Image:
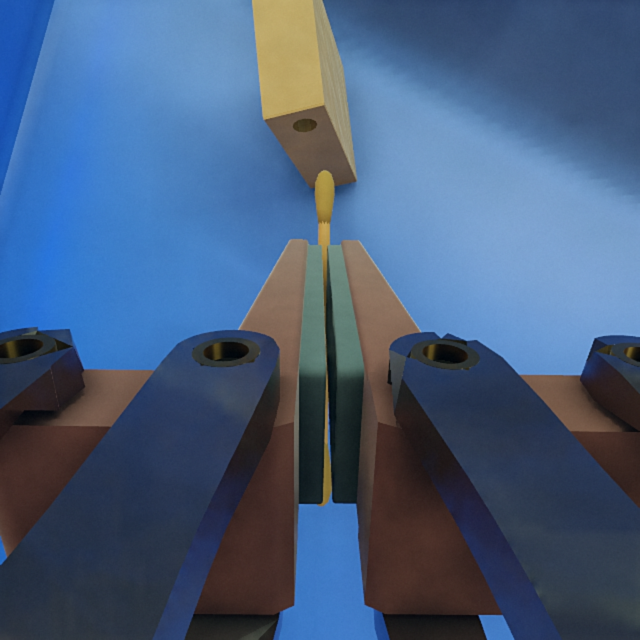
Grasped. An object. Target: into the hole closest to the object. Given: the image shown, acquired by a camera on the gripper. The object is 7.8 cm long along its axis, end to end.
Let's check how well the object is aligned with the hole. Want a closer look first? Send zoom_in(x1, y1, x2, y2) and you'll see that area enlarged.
zoom_in(180, 80, 420, 320)
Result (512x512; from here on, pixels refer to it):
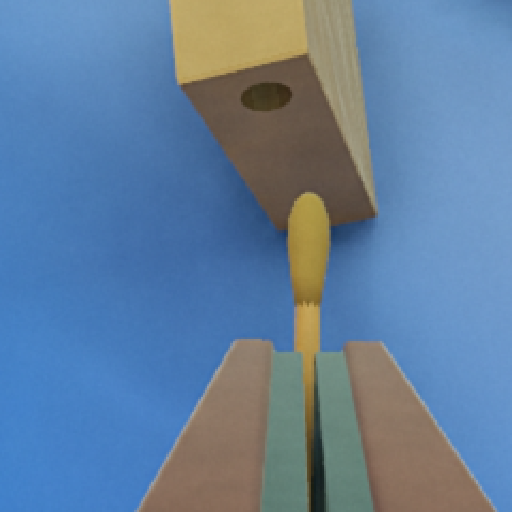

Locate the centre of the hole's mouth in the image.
(266, 97)

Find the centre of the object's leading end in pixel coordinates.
(309, 195)

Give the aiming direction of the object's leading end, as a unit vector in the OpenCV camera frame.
[0.01, -0.99, 0.15]

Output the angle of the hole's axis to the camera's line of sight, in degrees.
59°

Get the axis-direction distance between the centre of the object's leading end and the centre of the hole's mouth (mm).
13.5 mm

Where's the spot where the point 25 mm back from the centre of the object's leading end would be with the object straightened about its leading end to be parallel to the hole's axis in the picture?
(332, 407)

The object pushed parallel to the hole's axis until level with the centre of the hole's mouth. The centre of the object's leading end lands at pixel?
(296, 86)

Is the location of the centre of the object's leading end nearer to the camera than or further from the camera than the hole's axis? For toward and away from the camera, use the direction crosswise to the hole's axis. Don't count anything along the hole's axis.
Nearer

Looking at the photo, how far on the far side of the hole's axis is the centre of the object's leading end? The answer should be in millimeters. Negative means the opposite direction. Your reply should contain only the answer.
-1.4

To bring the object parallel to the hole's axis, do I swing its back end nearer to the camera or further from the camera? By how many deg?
0°

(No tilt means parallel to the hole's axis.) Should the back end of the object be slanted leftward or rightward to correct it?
It should be slanted rightward.

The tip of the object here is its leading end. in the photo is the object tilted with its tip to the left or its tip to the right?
right
